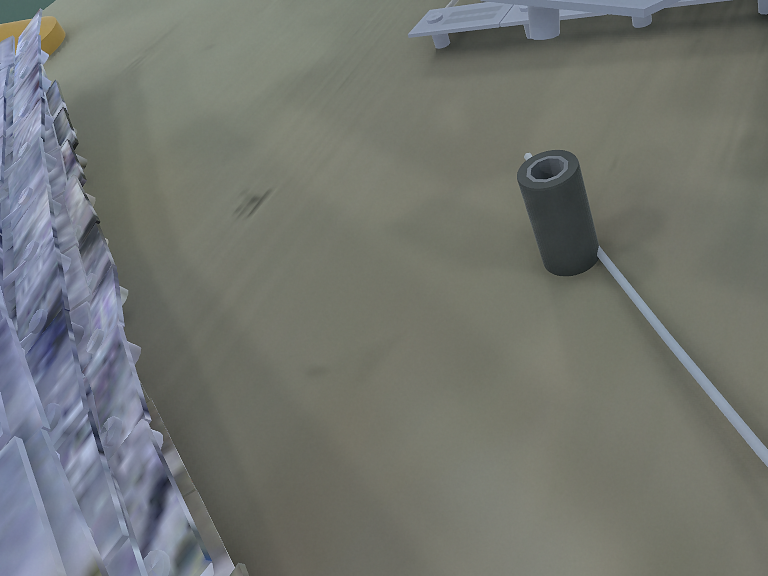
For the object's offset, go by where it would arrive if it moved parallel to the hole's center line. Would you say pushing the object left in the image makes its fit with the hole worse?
No
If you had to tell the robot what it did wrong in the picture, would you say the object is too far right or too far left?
I'd say it's too far right.
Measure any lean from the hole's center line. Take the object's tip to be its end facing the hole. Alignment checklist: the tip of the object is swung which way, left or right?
left
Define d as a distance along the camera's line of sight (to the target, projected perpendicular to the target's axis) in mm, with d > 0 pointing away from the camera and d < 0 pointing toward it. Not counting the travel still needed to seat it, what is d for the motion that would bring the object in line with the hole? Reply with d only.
-4.0
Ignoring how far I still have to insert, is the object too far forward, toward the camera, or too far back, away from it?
It's too far back.
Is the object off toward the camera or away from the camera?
away from the camera
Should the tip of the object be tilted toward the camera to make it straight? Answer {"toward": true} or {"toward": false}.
{"toward": false}
